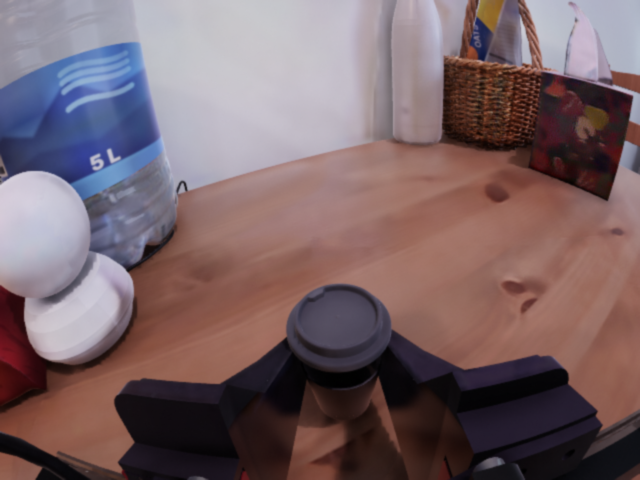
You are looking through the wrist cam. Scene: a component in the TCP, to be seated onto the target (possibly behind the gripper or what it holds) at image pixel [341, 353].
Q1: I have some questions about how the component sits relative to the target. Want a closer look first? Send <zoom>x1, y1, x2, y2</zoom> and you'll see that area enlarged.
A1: <zoom>250, 270, 420, 440</zoom>
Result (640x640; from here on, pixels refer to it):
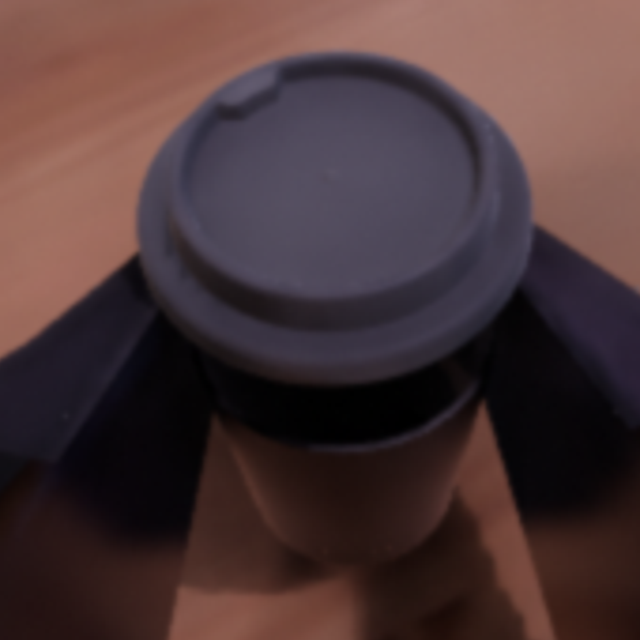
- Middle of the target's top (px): (344, 315)
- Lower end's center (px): (334, 218)
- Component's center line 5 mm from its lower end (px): (332, 184)
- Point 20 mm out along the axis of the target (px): (334, 184)
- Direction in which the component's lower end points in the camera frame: [0.08, 0.81, 0.58]
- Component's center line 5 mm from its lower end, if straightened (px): (331, 183)
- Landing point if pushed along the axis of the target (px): (339, 291)
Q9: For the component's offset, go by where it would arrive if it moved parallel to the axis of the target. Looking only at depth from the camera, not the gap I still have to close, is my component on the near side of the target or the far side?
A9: It's on the far side.
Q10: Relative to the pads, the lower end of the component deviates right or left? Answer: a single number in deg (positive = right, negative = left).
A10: 0
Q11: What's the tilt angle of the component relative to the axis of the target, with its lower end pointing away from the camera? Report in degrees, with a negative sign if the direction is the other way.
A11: 1
